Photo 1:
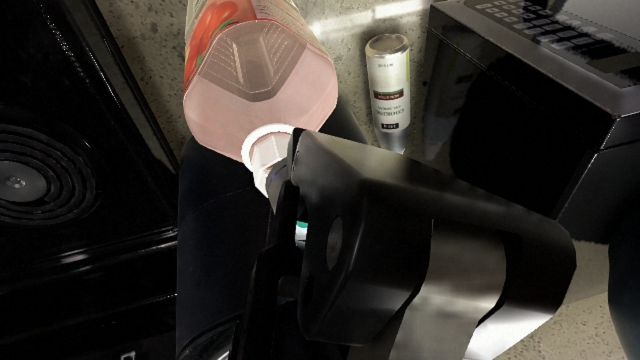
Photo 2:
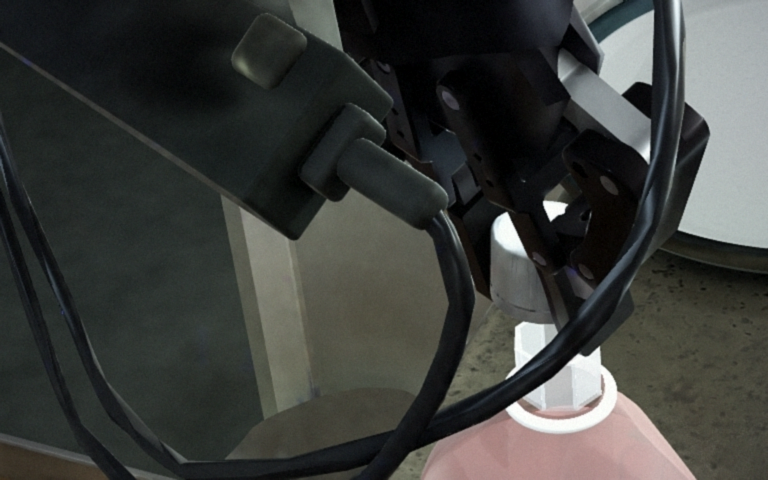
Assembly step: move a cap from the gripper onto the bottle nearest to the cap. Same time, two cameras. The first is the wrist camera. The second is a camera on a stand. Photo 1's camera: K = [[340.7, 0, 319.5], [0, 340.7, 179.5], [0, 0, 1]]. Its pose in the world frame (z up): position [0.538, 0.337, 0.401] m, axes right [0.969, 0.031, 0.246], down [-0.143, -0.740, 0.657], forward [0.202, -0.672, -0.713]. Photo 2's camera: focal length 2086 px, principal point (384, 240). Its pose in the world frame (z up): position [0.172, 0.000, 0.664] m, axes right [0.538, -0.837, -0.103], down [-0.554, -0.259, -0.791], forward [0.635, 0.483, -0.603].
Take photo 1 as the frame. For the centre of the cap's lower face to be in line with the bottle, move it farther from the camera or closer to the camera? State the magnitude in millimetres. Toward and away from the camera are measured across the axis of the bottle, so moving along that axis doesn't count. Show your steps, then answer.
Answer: Photo 1: leading end at (301, 179), bottle at (283, 179)
Photo 2: leading end at (546, 292), bottle at (557, 336)
Let g be the gap along the axis, d the offset away from photo 1's camera, and s the offset to the right in photo 1
s ≈ 7.8 mm
In photo 1 it looks 1.8 mm out along the axis: 0.68 g + 0.74 d - 0.03 s = 1.8
In photo 2 it looks 12.6 mm out along the axis: 0.76 g - 0.23 d + 0.6 s = 12.6
Solving: g = 8.8 mm, d = -5.3 mm
So: 5.3 mm farther
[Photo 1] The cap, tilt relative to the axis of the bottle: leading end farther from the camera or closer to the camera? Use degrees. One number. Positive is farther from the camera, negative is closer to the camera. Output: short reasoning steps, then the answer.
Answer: If it were straight, the cap would be seen about 43° from end-on
It's seen about 46° from end-on
Its tail end leans 46 - 43 = 3° farther from the camera, so its leading end points closer to the camera
So: -3
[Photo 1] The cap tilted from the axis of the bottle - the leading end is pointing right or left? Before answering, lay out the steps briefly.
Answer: Leading end at (301, 179)
10 mm back along its center line: (309, 195)
If it were straight, that would be at (306, 195)
The difference has a component of 2.2 px right
At about 2.48 px/mm, that's 2.2 / 2.48 = 0.9 mm
Its tail end leans asin(0.9 / 10) = 5° that way, so its leading end points left
So: left
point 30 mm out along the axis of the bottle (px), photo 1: (296, 230)
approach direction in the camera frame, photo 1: [-0.25, -0.66, 0.71]
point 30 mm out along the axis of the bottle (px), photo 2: (551, 251)
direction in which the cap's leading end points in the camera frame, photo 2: [0.03, 0.83, 0.55]
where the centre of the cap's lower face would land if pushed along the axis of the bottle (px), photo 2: (548, 316)
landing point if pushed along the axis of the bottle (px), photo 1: (297, 166)
